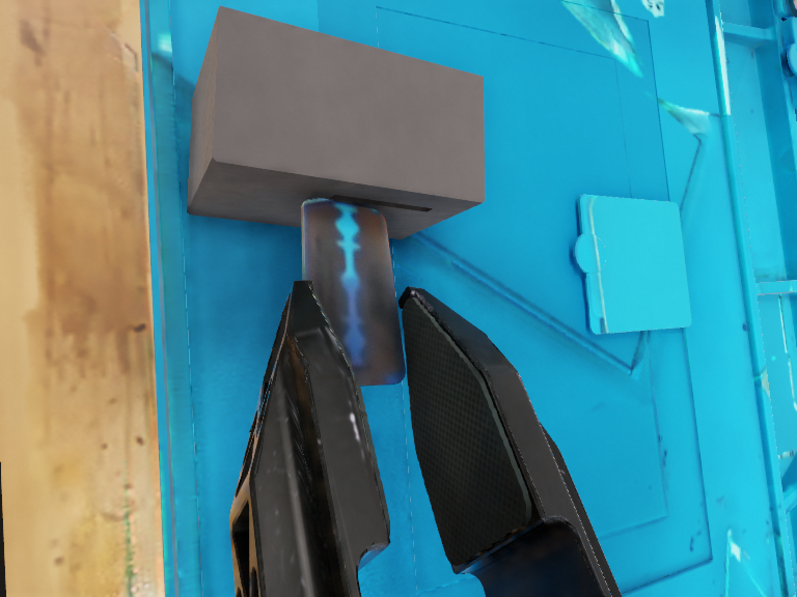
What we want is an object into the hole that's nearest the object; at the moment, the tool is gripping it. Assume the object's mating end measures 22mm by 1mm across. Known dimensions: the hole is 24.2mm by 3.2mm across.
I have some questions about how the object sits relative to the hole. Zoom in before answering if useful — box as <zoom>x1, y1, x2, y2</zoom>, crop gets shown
<zoom>160, 70, 480, 390</zoom>
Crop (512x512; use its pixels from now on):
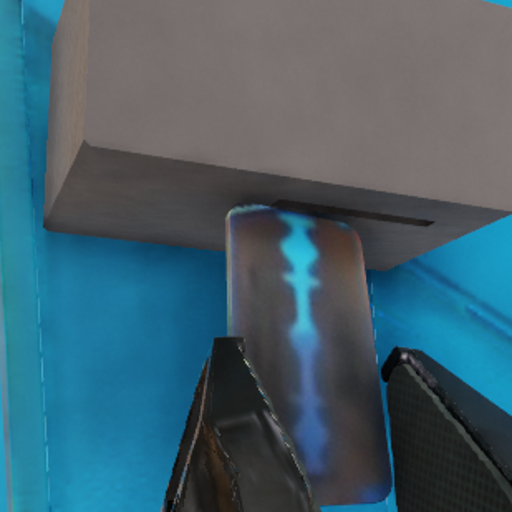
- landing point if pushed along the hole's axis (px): [296, 206]
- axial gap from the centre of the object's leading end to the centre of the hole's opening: 1 mm
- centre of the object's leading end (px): [295, 213]

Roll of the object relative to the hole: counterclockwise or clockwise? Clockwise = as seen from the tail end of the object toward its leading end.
clockwise
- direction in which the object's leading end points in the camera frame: [-0.09, -0.94, 0.32]

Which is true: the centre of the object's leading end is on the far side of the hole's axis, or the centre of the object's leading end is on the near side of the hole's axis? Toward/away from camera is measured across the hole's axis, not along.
near side
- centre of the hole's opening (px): [356, 213]
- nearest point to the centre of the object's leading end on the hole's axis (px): [356, 220]

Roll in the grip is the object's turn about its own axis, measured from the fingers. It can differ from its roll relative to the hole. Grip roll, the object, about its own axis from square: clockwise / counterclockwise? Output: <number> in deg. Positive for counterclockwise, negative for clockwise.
-7

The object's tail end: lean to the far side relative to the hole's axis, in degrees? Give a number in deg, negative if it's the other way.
-12

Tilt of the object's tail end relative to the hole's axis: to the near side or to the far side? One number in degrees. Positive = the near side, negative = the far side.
+12
